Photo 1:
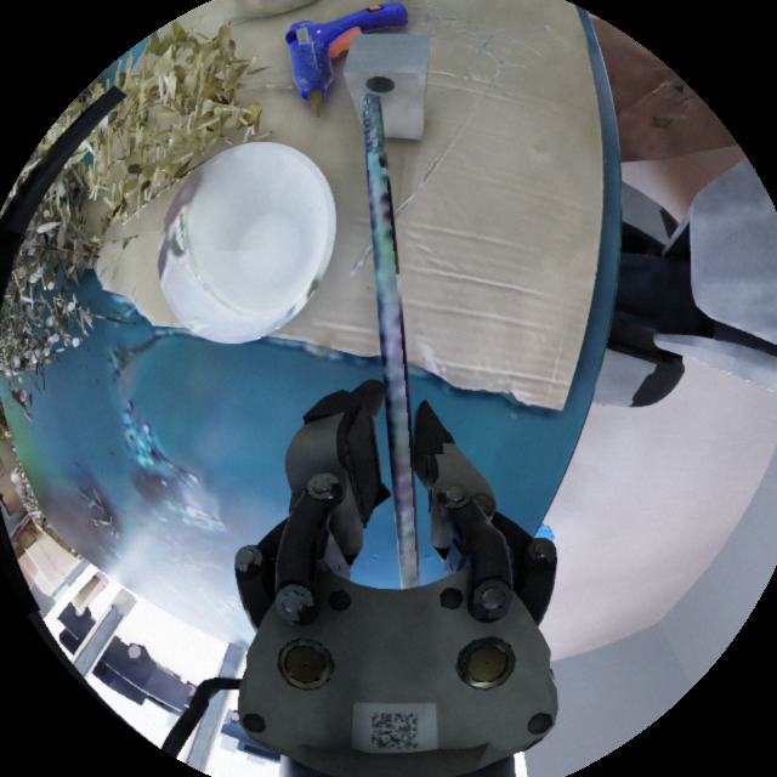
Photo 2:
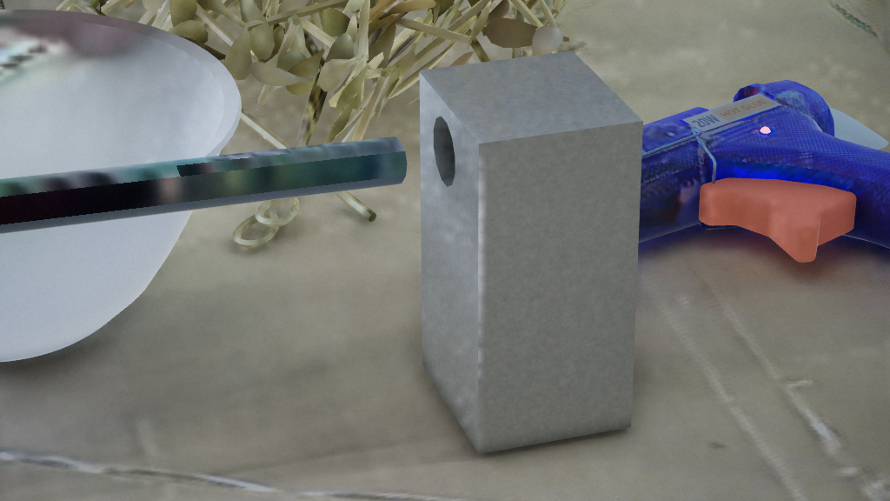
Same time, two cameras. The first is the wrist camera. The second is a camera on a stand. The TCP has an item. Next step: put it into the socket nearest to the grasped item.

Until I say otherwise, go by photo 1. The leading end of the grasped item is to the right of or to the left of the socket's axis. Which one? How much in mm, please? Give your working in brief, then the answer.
Leading end at (370, 99), socket at (380, 84)
Gap along the axis ≈ 9.5 mm
Pushed straight in, it lands at (372, 87)
Its miss has a component of 6.9 px left
Scale that way ≈ 1.94 px/mm
Offset = 6.9 / 1.94 = 3.6 mm
=> left, 3.6 mm
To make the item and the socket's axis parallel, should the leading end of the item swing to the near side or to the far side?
near side
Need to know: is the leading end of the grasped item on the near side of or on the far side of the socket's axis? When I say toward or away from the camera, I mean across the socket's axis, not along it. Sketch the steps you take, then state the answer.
Photo 1: leading end at (370, 99), socket at (380, 84)
Photo 2: leading end at (395, 160), socket at (444, 151)
Let g be the gap along the axis, d the offset away from photo 1's camera, and s the offset to the right in photo 1
s ≈ -3.6 mm
In photo 1 it looks 9.4 mm out along the axis: 0.76 g + 0.66 d + 0.01 s = 9.4
In photo 2 it looks 0.5 mm across the axis (down is positive): 0.8 d + 0.61 s = 0.5
Solving: g = 9.5 mm, d = 3.4 mm
=> far side
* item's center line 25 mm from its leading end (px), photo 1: (373, 131)
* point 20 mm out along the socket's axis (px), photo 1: (375, 111)
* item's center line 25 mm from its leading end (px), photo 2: (289, 172)
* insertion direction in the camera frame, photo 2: [0.95, -0.14, 0.27]
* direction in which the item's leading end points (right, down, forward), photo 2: [0.87, -0.12, 0.48]
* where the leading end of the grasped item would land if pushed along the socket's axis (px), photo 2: (438, 154)
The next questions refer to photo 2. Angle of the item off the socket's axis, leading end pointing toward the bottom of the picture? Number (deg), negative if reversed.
1
